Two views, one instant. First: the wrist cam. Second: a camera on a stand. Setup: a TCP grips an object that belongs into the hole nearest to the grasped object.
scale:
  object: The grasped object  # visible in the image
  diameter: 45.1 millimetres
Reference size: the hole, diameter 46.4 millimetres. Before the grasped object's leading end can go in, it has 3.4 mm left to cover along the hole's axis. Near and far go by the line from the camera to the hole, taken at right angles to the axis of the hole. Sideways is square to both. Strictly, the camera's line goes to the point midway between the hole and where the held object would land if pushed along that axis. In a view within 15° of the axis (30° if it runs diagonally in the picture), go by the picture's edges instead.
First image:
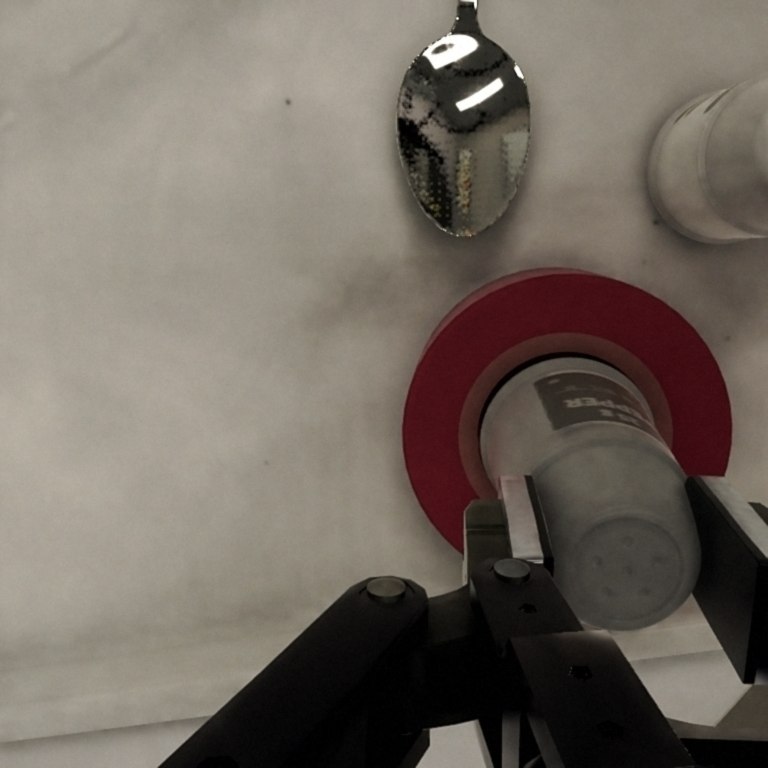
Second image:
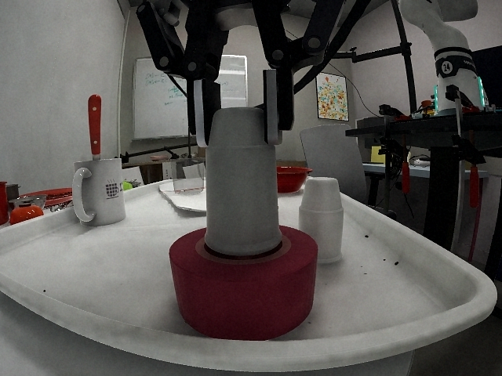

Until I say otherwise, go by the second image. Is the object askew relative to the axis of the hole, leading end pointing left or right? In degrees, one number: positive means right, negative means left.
-0.1
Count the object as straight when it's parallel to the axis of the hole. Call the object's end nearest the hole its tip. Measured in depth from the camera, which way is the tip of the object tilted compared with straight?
Away from the camera
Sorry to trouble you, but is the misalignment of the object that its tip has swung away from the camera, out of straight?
Yes
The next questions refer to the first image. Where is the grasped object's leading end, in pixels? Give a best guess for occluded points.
(566, 440)
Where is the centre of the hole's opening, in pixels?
(564, 437)
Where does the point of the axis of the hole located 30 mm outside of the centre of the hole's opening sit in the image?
(579, 469)
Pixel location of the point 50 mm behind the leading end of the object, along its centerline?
(601, 517)
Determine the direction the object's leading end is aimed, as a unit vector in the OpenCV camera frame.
[0.07, -0.25, 0.97]
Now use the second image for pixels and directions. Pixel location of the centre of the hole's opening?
(243, 243)
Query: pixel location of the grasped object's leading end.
(243, 237)
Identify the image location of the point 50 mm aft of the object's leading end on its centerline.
(240, 151)
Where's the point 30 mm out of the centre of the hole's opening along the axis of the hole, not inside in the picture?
(241, 193)
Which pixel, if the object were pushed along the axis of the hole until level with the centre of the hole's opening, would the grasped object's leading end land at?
(243, 243)
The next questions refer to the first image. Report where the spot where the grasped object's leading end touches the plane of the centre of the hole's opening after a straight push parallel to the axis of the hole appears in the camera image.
(564, 436)
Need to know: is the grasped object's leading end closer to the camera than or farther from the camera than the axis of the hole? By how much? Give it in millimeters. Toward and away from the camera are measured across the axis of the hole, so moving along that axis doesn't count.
closer, 0.1 mm
